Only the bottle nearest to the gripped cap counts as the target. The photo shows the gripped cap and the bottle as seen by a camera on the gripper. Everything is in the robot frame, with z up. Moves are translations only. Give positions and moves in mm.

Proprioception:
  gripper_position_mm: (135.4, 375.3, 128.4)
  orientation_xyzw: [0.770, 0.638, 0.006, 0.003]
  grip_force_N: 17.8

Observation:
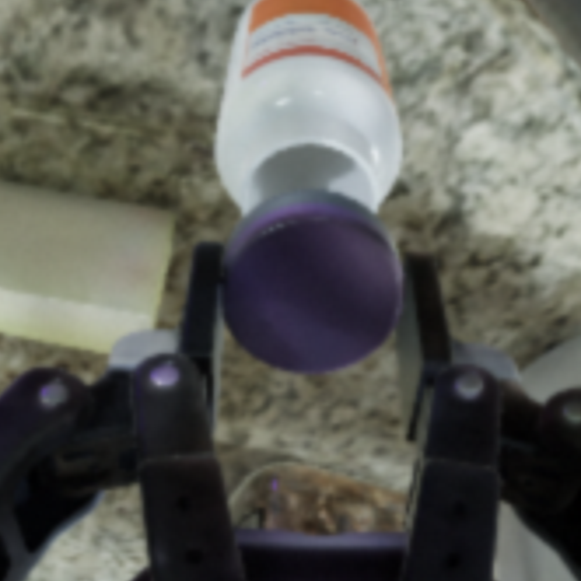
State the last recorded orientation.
[0.770, 0.638, 0.006, 0.003]
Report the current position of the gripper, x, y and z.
(135.4, 375.3, 128.4)
